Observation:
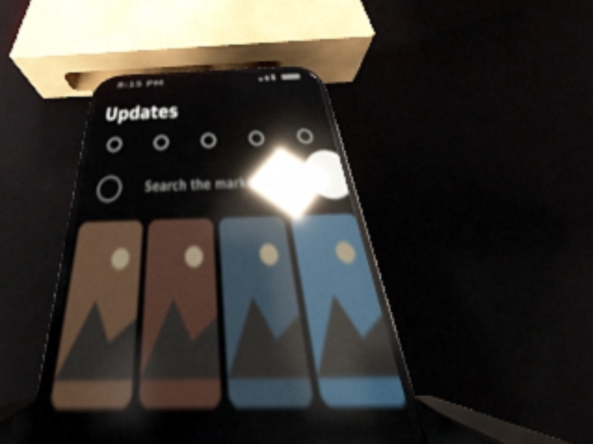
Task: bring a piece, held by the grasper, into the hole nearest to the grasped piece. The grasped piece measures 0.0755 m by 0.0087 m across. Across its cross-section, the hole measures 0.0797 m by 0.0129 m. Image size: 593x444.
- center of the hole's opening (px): (173, 76)
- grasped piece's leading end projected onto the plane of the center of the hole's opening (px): (205, 62)
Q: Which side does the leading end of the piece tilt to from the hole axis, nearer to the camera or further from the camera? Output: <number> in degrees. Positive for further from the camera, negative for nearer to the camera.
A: 0
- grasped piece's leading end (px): (205, 74)
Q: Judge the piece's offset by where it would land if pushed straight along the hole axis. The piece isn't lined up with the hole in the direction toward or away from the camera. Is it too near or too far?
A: Too near
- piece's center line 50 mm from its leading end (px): (213, 245)
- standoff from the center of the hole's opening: 4.8 mm
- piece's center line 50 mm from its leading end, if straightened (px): (212, 244)
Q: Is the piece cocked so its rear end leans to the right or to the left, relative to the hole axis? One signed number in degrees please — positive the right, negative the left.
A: 0
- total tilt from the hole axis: 1°
